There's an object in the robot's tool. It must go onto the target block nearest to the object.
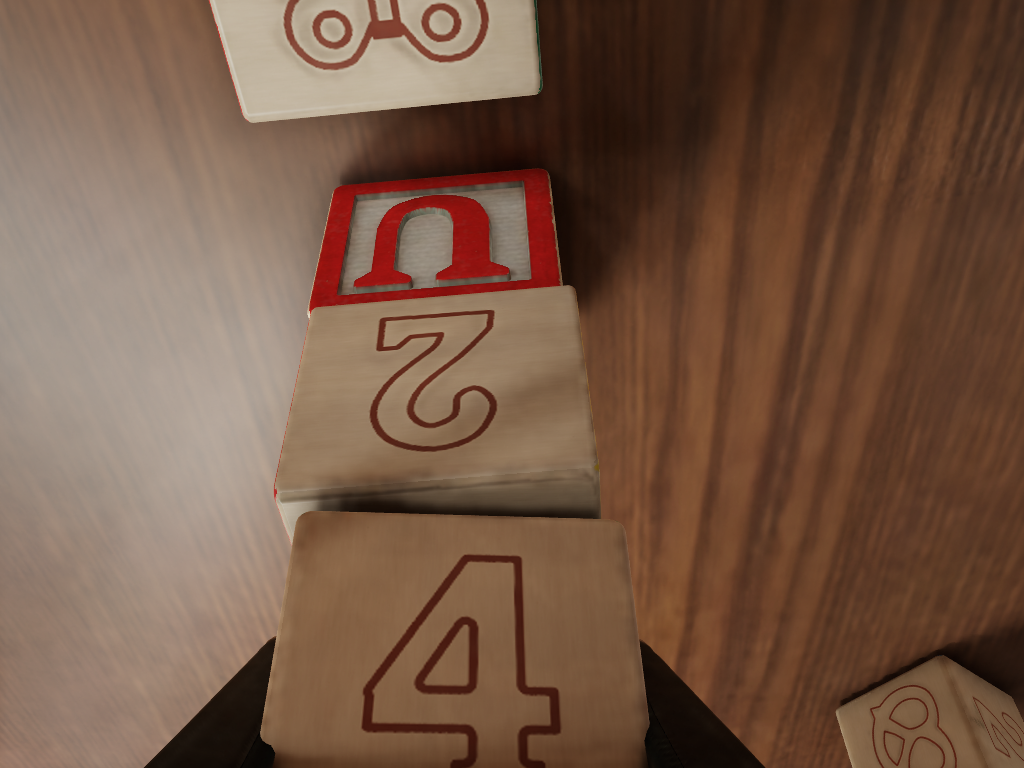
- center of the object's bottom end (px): (457, 601)
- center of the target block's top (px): (454, 581)
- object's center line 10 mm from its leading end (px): (455, 694)
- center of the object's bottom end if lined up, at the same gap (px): (453, 592)
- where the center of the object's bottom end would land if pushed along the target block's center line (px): (458, 590)
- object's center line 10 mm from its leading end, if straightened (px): (456, 690)

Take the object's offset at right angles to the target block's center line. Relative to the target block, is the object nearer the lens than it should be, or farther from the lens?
Farther

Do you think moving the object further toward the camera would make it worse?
No

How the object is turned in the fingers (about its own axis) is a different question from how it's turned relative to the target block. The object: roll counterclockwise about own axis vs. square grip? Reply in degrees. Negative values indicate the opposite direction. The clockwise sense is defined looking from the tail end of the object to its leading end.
-0.5

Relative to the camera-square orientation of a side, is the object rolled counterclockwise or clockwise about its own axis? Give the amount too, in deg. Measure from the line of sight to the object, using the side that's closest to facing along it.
clockwise, 1.2°

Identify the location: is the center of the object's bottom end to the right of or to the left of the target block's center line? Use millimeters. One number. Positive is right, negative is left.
0.4

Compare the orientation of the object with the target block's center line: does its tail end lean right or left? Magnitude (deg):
left, 0.4°

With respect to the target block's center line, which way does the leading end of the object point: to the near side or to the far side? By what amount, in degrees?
near side, 4.3°

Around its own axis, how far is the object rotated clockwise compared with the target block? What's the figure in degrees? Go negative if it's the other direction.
9.0
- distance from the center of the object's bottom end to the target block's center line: 1.6 mm
